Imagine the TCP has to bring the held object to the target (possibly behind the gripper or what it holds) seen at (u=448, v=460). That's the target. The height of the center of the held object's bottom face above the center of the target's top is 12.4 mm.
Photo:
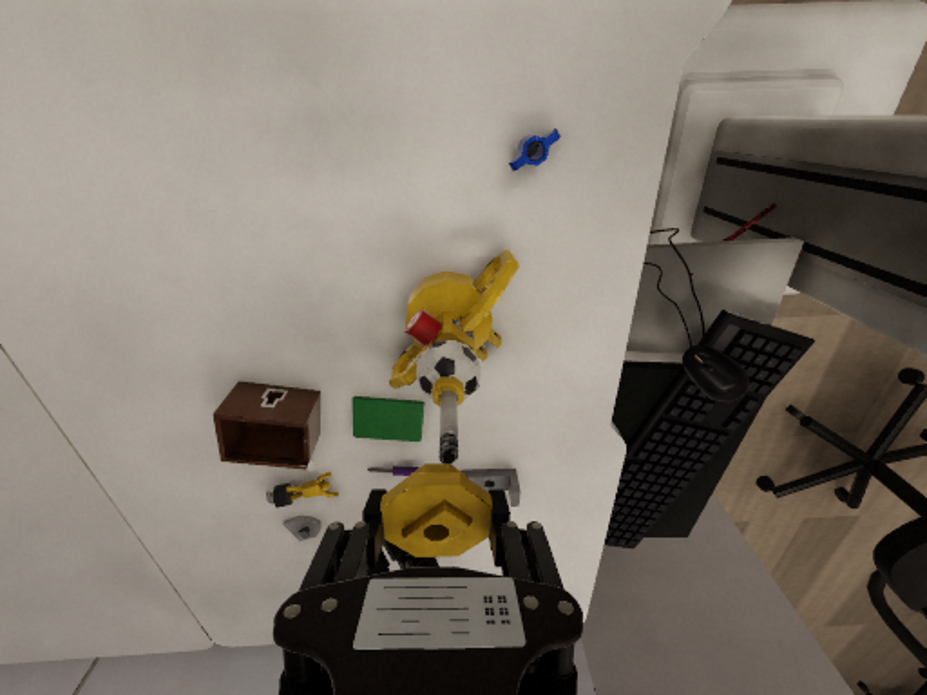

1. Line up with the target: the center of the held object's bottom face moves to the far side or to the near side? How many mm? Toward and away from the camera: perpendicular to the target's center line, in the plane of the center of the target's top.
3 mm to the near side
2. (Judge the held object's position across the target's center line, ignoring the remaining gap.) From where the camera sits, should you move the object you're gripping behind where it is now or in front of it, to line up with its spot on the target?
In front
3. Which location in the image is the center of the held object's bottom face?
[437, 484]
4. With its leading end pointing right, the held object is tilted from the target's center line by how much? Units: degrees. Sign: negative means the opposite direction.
0
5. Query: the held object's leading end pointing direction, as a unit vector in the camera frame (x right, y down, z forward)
[-0.04, -0.49, 0.87]
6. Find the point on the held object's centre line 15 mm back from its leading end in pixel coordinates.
[437, 510]
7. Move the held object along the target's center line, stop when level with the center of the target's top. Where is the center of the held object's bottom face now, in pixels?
[438, 464]
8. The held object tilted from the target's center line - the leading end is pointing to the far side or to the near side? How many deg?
1° to the far side
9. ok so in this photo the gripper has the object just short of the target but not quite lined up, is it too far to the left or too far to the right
too far to the left
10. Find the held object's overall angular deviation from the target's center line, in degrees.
1
